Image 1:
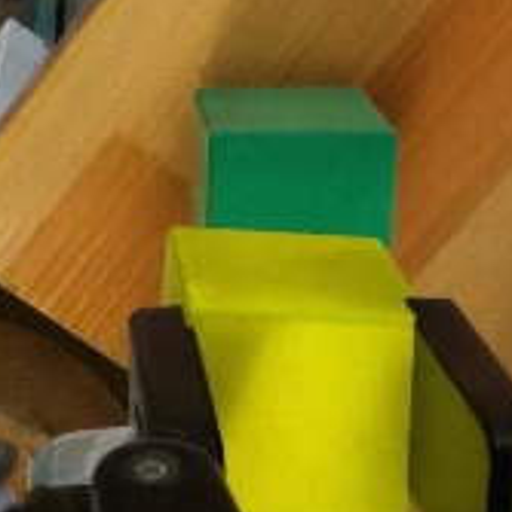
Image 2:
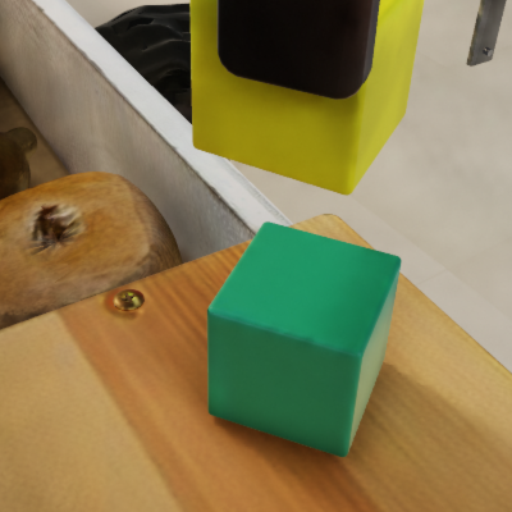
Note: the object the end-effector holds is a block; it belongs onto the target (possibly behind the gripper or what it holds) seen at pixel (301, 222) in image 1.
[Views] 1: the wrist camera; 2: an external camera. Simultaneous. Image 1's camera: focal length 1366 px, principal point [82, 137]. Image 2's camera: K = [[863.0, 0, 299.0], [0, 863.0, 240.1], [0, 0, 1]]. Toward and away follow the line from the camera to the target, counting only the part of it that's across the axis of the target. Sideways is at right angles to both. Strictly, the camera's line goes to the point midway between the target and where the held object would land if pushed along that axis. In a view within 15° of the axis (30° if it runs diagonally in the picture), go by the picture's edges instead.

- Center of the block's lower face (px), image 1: [263, 328]
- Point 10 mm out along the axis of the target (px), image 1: [311, 245]
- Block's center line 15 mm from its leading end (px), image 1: [280, 376]
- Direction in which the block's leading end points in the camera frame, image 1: [-0.02, -0.28, 0.96]
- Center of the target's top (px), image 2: [309, 280]
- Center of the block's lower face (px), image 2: [302, 132]
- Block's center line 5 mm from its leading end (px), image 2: [304, 107]
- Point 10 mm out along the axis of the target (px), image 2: [312, 239]
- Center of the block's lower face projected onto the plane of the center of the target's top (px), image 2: [294, 244]
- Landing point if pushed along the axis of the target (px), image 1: [240, 259]
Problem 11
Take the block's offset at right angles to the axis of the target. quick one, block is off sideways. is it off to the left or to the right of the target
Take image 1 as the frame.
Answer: to the left
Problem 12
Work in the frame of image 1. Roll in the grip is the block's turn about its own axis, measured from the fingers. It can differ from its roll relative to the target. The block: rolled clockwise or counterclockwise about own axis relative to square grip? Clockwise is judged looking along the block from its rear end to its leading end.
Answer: Clockwise
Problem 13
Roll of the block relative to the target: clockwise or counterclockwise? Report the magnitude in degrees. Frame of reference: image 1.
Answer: 4.2 degrees clockwise
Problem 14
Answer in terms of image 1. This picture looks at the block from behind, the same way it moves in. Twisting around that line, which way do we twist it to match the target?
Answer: Counterclockwise.
